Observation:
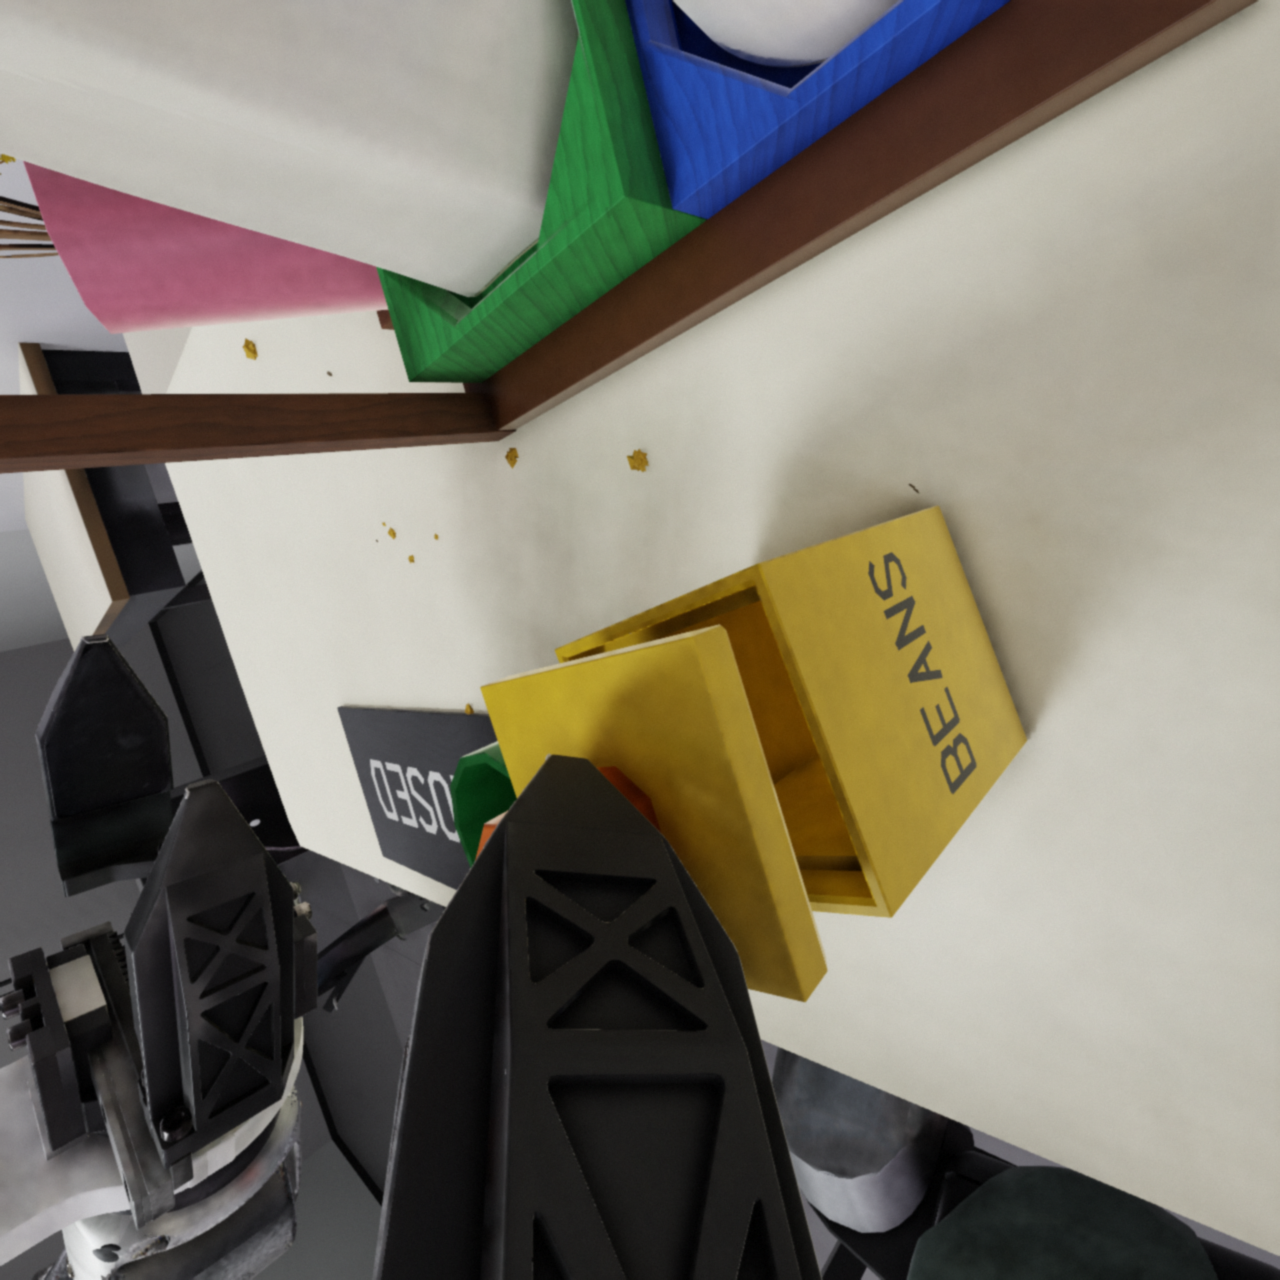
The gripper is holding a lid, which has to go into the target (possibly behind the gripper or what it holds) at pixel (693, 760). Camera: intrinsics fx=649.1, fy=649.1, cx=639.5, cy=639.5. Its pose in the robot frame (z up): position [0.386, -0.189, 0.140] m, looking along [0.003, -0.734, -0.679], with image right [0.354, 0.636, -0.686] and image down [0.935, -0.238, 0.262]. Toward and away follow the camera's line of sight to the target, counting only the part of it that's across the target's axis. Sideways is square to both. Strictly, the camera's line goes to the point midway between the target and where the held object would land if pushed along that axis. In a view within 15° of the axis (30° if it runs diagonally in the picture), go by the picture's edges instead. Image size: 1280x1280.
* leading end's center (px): (652, 796)
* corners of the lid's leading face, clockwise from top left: (518, 674), (729, 622), (832, 961), (598, 918)
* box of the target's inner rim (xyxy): [563, 581, 874, 904]
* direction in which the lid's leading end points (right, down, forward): [0.65, -0.25, 0.72]
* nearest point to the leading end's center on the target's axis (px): (639, 793)
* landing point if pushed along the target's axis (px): (706, 762)
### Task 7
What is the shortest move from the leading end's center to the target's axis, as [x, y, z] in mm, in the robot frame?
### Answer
[-0.7, -2.6, 0.0]
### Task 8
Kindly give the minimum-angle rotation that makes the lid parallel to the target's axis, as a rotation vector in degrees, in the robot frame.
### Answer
[4, 0, 0]
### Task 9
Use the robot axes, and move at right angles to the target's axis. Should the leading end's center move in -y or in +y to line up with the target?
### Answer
-y
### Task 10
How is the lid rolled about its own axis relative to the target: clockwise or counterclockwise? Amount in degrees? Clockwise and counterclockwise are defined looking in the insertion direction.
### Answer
clockwise, 5°
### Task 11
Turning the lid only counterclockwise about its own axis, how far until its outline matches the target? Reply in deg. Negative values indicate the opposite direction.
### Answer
5
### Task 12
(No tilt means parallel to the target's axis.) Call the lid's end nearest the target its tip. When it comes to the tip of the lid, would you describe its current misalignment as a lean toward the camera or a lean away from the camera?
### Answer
Away
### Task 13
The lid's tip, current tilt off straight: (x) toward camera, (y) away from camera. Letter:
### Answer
y
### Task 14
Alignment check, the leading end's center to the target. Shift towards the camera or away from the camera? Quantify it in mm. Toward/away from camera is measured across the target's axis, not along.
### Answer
away, 2.3 mm
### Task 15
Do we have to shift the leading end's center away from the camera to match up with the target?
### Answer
yes
